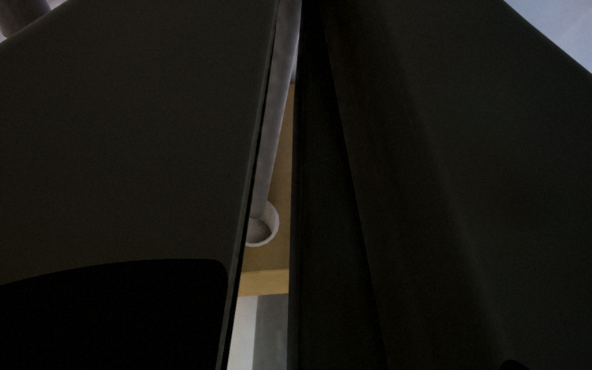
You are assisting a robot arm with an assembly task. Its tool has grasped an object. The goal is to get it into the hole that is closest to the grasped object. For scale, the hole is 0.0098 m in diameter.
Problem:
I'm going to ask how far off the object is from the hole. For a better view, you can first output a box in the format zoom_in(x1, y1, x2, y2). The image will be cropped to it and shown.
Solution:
zoom_in(200, 130, 340, 270)
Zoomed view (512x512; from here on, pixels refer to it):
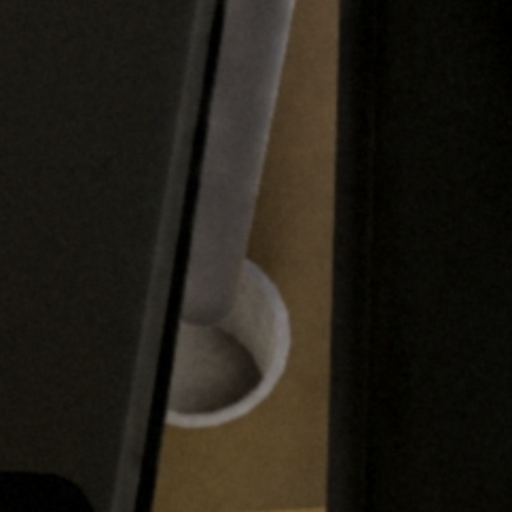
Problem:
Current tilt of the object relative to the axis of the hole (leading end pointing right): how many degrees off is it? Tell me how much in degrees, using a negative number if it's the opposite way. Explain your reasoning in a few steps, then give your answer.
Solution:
Leading end at [200, 291]
30 mm back along its center line: [236, 55]
If it were straight, that would be at [223, 67]
The difference has a component of 11.0 px right
At about 21.54 px/mm, that's 11.0 / 21.54 = 0.5 mm
Its rear end leans asin(0.5 / 30) = 1° that way, so its leading end points left
So: -1
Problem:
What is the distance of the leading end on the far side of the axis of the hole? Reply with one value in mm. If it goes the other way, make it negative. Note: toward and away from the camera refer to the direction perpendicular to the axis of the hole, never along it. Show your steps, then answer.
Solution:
Leading end at [200, 291], hole at [192, 333]
Gap along the axis ≈ 0.9 mm
Pushed straight in, it lands at [199, 296]
Its miss has a component of 37.7 px farther from the camera
Scale that way ≈ 16.17 px/mm
Offset = 37.7 / 16.17 = 2.3 mm
So: 2.3
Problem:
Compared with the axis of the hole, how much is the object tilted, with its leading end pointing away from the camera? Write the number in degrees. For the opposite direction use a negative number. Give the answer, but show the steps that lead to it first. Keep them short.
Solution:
If it were straight, the object would be seen about 20° from end-on
It's seen about 22° from end-on
Its rear end leans 22 - 20 = 2° farther from the camera, so its leading end points closer to the camera
So: -2
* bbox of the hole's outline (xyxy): [107, 254, 277, 414]
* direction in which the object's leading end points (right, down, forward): [-0.11, 0.40, 0.91]
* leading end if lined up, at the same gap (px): [193, 328]
